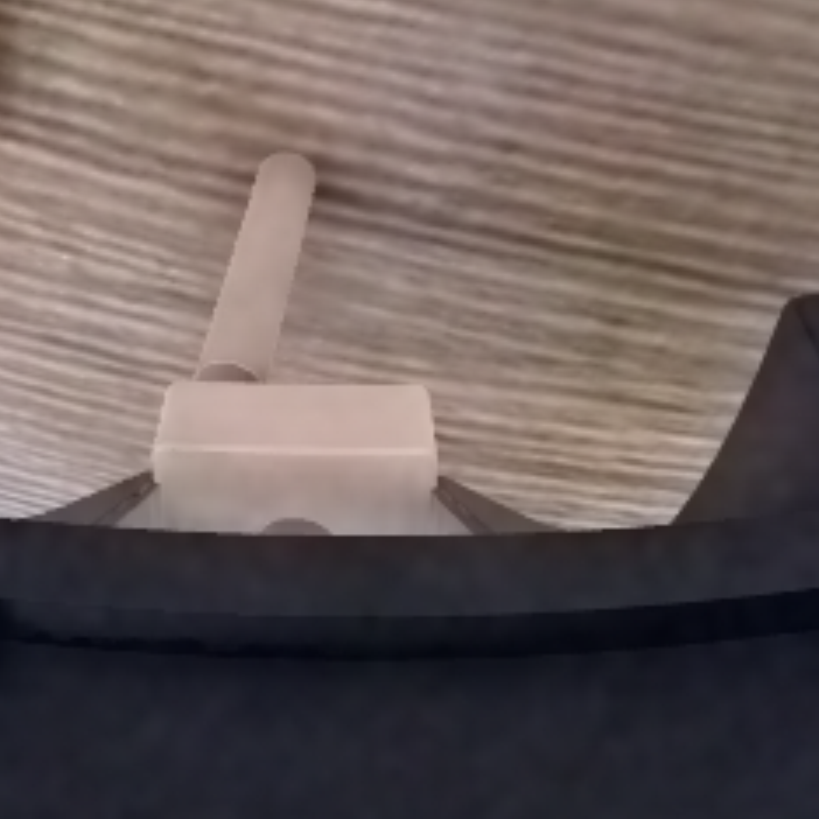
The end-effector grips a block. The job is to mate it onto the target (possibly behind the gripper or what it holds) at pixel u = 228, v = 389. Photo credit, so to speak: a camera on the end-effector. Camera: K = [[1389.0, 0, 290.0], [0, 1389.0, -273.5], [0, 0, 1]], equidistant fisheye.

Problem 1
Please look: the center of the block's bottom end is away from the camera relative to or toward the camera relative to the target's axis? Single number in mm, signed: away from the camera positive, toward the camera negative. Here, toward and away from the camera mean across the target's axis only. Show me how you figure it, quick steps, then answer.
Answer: Leading end at [296, 485], target at [228, 389]
Gap along the axis ≈ 6.9 mm
Pushed straight on, it lands at [304, 447]
Its miss has a component of 39.1 px away from the camera
Scale that way ≈ 5.79 px/mm
Offset = 39.1 / 5.79 = 6.8 mm
=> 6.8
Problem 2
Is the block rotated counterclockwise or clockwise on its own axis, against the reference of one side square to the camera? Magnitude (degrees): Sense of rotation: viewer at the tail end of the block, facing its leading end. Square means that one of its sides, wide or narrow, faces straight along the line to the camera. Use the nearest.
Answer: Counterclockwise, 2°
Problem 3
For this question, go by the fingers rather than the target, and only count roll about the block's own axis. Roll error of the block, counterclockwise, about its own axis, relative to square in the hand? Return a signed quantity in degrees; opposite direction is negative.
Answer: 0
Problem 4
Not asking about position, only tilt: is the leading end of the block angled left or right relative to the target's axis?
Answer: Left
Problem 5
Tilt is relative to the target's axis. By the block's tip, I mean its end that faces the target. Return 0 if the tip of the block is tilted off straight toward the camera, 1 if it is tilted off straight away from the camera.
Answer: 1
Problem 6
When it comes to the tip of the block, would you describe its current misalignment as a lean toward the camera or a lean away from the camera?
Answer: Away
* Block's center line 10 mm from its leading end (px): [294, 531]
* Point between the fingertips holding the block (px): [285, 505]
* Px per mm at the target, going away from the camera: 5.9
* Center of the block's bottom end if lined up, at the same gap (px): [217, 427]
